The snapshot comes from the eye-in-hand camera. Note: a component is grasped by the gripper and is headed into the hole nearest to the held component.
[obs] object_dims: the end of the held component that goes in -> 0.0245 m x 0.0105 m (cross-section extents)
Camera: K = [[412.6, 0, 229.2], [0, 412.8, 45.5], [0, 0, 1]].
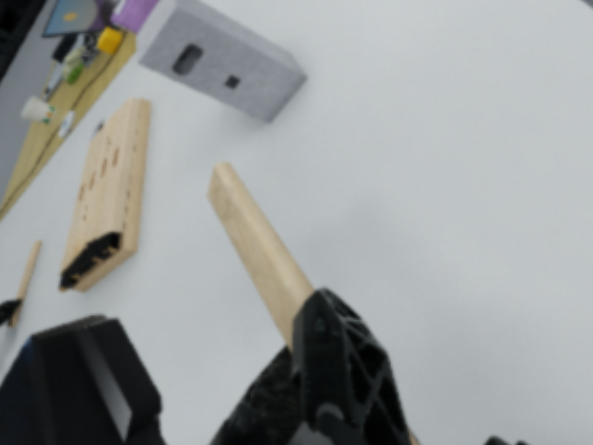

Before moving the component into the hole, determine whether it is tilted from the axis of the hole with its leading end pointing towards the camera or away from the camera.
away
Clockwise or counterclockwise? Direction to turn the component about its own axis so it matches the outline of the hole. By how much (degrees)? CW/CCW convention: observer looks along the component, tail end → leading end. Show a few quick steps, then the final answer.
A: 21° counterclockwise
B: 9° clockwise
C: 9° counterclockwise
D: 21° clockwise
Across its leading end, its midline runs from (209, 180) to (226, 178)
Matched to the hole, that would run from (210, 177) to (225, 181)
So it's rolled about 21° counterclockwise
Answer: D
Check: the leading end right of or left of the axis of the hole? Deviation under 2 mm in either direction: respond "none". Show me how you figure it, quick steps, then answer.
Leading end at (218, 179), hole at (187, 60)
Gap along the axis ≈ 129.8 mm
Pushed straight in, it lands at (187, 60)
Its miss has a component of 0.4 px left
Scale that way ≈ 1.23 px/mm
Offset = 0.4 / 1.23 = 0.3 mm
Answer: none
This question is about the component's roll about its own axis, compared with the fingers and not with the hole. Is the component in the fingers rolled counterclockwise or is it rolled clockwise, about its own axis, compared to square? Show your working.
Across its leading end, its midline runs from (209, 180) to (226, 178)
Square in the fingers, that would run from (210, 177) to (225, 181)
So it's rolled about 21° counterclockwise
Answer: counterclockwise
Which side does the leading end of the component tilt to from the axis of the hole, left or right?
left
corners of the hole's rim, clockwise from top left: (189, 42), (205, 50), (185, 77), (169, 70)
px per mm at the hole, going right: 1.2
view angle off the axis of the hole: 31°
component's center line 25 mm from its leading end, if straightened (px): (227, 217)
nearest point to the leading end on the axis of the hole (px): (218, 179)
